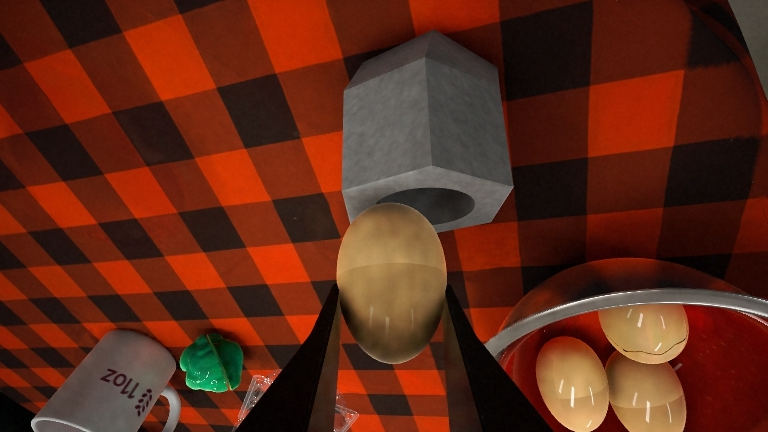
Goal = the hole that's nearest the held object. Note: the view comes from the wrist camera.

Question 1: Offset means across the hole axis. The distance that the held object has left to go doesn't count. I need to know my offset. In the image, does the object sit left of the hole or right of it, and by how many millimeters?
Left of it, 15 mm
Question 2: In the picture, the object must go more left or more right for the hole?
More right
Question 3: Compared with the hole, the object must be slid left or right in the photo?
Right
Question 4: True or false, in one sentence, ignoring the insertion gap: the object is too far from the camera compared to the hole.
False, it is not too far from the camera.
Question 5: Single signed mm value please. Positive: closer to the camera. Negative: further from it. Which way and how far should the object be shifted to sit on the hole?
-9
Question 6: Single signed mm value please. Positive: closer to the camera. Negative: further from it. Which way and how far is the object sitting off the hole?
9
